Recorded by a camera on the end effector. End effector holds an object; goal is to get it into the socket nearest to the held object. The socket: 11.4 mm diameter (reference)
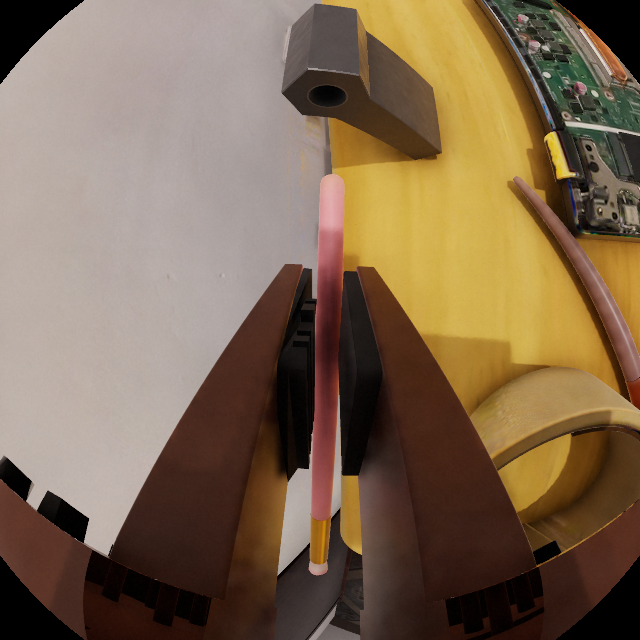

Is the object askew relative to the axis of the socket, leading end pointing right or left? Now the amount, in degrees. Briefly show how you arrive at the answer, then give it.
Leading end at [332, 176]
50 mm back along its center line: [327, 351]
If it were straight, that would be at [325, 351]
The difference has a component of 1.9 px right
At about 3.58 px/mm, that's 1.9 / 3.58 = 0.5 mm
Its tail end leans asin(0.5 / 50) = 1° that way, so its leading end points left
Answer: Left, 1°

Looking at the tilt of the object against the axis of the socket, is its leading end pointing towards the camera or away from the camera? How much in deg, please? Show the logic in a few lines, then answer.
If it were straight, the object would be seen about 67° from end-on
It's seen about 66° from end-on
Its tail end leans 67 - 66 = 1° towards the camera, so its leading end points away from the camera
Answer: Away, 1°

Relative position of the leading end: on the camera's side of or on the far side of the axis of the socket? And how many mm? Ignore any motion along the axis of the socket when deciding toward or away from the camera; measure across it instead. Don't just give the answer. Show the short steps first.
Leading end at [332, 176], socket at [327, 96]
Gap along the axis ≈ 27.4 mm
Pushed straight in, it lands at [334, 103]
Its miss has a component of 6.3 px away from the camera
Scale that way ≈ 1.84 px/mm
Offset = 6.3 / 1.84 = 3.4 mm
Answer: Far side, 3.4 mm

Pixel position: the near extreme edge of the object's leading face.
[332, 171]

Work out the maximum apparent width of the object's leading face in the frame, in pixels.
22 px

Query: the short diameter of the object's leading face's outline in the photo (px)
8 px

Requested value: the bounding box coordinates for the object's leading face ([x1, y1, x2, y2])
[321, 171, 343, 180]

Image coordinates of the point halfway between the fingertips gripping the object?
[327, 317]

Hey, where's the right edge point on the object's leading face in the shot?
[343, 176]

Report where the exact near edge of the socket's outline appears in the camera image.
[327, 85]

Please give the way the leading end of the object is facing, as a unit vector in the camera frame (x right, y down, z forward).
[0.03, -0.99, -0.11]
